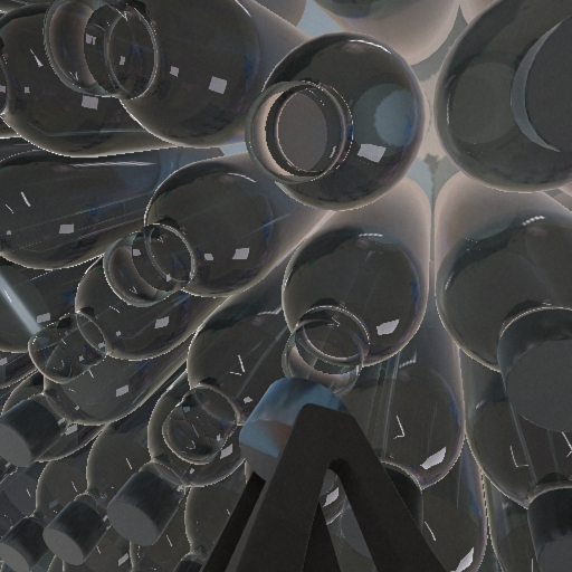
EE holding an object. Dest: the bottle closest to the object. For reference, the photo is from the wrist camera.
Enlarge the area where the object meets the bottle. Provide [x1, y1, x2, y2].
[240, 290, 450, 500]
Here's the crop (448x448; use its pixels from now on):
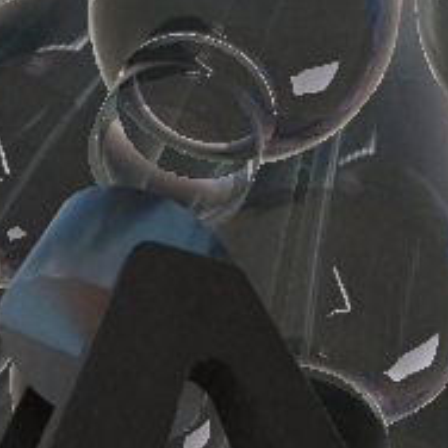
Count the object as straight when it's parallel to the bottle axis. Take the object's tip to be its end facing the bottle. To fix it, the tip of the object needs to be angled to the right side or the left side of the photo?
It needs to be angled to the left side.
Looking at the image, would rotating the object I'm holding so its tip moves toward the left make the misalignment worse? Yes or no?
No
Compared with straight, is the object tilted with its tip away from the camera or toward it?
It's tilted with its tip toward the camera.
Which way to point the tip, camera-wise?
Away from the camera.
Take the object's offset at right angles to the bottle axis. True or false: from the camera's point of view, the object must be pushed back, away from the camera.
False
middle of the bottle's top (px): (166, 165)
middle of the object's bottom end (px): (144, 265)
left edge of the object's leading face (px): (56, 216)
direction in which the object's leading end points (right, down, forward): [0.41, -0.47, 0.78]
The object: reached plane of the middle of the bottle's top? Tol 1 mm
no
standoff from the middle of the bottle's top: 11 mm
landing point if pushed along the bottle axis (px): (165, 215)
